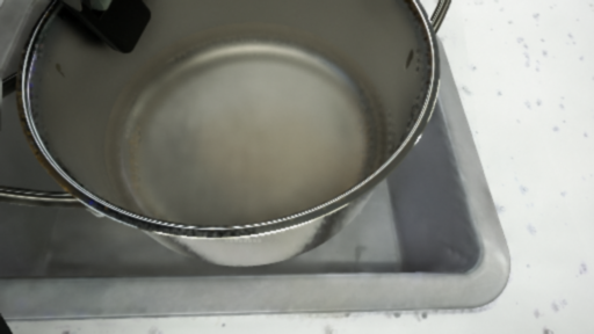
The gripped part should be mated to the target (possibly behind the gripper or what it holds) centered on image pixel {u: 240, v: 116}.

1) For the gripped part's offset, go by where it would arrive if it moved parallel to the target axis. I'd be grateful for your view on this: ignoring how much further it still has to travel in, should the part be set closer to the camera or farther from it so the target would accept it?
farther
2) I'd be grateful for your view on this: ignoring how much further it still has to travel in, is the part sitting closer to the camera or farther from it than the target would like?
closer
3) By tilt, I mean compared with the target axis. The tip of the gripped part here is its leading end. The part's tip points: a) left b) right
b
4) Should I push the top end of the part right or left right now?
Right
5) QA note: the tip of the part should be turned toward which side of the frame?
Left
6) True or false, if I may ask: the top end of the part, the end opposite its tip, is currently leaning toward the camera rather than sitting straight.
True
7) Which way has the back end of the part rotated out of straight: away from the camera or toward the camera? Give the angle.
Toward the camera, 2°
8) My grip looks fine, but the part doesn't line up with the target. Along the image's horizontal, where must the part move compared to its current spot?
To the left of it.
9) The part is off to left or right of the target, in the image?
Right
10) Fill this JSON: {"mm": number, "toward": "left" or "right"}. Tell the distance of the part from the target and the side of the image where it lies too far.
{"mm": 6.2, "toward": "right"}
